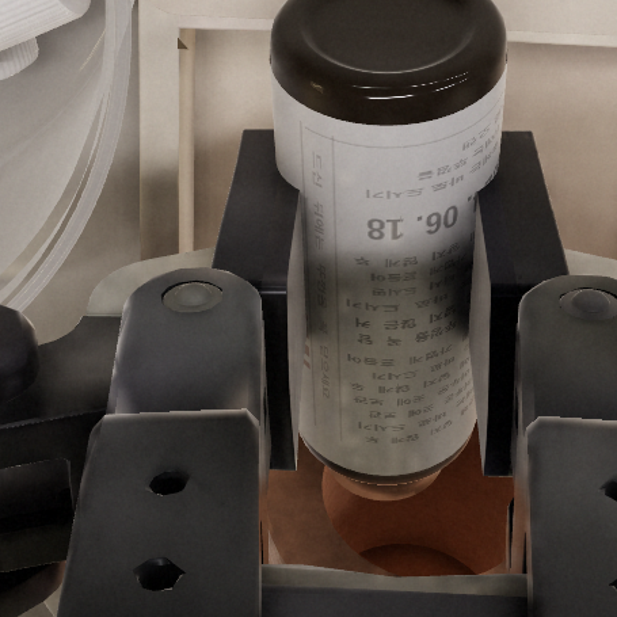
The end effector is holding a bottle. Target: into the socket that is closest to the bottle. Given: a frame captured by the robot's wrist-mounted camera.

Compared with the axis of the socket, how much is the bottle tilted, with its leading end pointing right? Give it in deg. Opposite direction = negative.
3
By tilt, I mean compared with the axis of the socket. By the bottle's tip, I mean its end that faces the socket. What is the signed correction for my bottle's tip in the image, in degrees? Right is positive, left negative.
-3°
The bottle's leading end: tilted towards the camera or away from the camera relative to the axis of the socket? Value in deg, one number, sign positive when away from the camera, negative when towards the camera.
1
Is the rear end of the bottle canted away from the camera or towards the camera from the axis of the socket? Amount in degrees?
Towards, 1°
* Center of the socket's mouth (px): [427, 489]
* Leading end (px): [384, 451]
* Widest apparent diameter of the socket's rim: 214 px
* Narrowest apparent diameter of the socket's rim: 172 px
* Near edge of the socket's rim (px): [417, 580]
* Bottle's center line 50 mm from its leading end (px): [387, 171]
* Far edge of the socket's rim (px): [436, 407]
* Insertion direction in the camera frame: [0.00, 0.72, 0.69]
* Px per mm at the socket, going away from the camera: 5.9
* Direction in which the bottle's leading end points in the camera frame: [0.06, 0.72, 0.69]
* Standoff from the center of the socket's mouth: 8 mm
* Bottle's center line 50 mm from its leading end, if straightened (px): [413, 170]
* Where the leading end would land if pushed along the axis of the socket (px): [380, 485]
